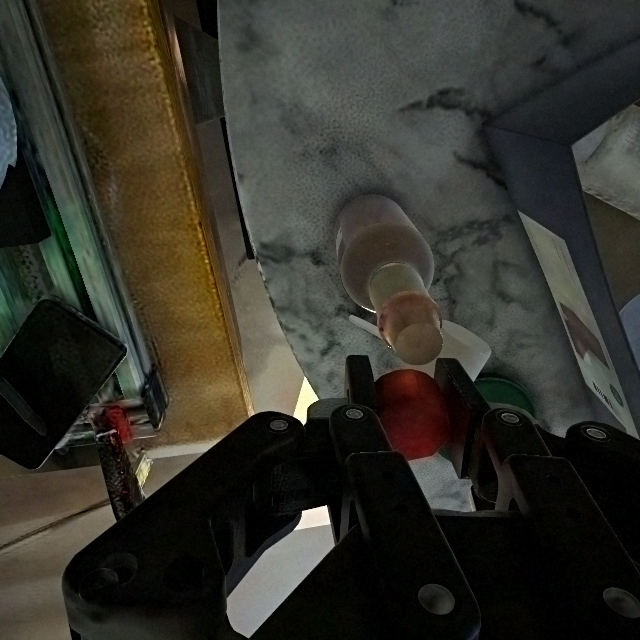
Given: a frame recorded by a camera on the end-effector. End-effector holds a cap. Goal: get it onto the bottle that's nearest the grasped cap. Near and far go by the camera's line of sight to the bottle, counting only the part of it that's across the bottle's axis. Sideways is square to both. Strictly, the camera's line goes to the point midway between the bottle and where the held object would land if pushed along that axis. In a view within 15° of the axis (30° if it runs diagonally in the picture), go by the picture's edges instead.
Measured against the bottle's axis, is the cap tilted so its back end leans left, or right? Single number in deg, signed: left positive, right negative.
3

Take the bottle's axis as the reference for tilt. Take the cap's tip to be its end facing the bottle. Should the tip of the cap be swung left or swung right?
It should be swung left.

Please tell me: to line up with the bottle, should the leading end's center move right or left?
right

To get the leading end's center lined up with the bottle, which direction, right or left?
right

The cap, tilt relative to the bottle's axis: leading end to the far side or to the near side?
near side

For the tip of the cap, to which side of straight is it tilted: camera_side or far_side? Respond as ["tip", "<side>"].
["tip", "camera_side"]
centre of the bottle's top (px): x=419, y=344
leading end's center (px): x=403, y=400
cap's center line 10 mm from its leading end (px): x=407, y=421
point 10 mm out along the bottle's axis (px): x=424, y=357
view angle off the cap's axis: 41°
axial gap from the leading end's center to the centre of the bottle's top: 32.4 mm
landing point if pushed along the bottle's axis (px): x=389, y=352
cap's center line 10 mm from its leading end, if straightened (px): x=408, y=418
